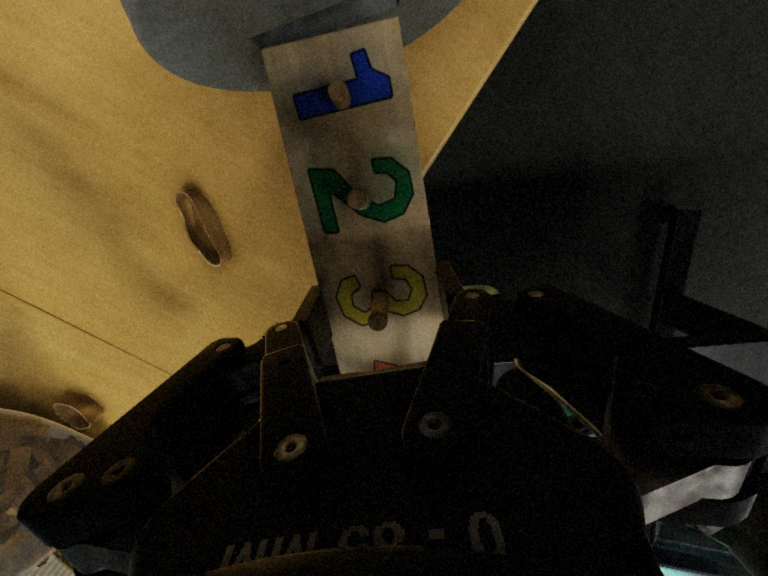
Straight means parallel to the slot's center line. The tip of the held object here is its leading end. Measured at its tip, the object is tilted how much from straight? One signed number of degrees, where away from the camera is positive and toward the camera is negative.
+5°
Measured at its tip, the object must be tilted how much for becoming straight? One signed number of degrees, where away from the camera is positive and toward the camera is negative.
-5°
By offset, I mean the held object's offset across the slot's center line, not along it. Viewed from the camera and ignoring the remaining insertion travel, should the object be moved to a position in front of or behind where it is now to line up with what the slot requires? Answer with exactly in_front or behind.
in_front
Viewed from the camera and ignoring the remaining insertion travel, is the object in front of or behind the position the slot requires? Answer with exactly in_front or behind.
behind
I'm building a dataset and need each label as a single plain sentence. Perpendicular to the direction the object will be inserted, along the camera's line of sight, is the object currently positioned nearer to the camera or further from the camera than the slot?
It is positioned further from the camera.
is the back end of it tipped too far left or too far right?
left
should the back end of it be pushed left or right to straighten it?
right
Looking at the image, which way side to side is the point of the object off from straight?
Right
